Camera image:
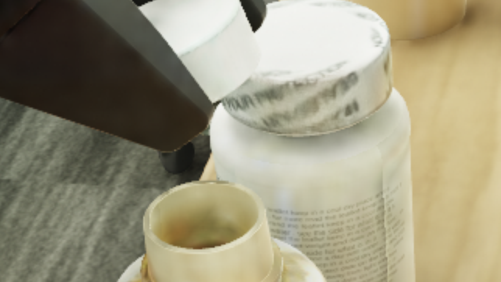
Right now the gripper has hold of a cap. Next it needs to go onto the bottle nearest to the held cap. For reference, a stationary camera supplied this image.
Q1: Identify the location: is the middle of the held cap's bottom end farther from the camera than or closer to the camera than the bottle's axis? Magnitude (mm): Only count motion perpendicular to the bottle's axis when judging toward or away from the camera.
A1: Closer, 0.3 mm
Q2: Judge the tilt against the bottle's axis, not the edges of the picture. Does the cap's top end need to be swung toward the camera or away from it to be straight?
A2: The top end needs to be swung toward the camera.
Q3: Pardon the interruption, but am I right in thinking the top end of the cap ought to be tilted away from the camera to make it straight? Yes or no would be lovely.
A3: No
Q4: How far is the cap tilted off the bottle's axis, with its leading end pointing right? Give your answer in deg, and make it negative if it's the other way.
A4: 13
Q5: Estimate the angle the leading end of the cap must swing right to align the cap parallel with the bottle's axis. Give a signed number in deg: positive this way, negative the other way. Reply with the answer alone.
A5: -13
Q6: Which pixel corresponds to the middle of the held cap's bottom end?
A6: (183, 81)
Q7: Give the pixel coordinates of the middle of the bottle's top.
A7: (203, 214)
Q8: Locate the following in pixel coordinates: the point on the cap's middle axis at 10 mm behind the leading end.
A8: (162, 29)
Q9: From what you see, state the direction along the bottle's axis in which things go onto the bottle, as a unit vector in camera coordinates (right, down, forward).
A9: [0.19, 0.83, 0.53]
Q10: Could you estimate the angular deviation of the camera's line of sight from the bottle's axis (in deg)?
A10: 54 degrees
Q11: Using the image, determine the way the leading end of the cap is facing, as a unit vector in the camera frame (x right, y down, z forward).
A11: [0.40, 0.83, 0.39]
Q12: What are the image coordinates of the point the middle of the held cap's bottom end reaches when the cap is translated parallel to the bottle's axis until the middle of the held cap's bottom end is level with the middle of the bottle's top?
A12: (202, 215)
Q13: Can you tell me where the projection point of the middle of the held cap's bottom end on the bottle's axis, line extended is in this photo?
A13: (184, 80)
